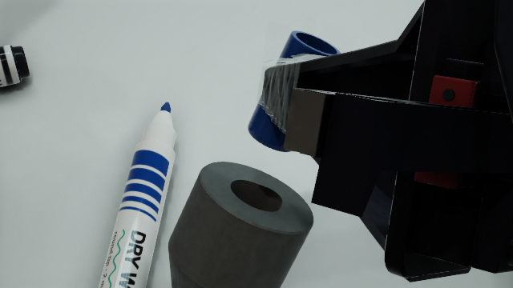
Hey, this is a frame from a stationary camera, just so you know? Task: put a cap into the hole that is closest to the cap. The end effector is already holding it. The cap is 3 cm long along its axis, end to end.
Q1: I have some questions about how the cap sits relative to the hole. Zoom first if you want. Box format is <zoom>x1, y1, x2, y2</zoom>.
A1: <zoom>130, 18, 400, 288</zoom>
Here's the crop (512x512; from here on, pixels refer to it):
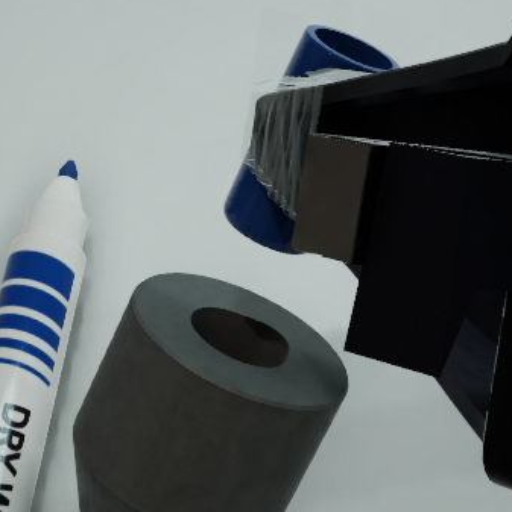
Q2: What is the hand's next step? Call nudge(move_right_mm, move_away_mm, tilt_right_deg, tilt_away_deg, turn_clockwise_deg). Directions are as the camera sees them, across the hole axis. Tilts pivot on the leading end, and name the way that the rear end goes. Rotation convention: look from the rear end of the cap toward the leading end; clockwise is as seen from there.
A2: nudge(3.3, 4.7, 0, 0, 0)
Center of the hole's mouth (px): (242, 336)
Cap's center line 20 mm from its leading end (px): (326, 113)
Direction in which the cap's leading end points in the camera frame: [-0.40, 0.84, 0.36]
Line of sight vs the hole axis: 65.8 degrees
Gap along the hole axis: 19.7 mm
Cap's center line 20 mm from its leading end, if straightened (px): (327, 113)
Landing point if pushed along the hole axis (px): (218, 338)
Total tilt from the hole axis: 0.2 degrees
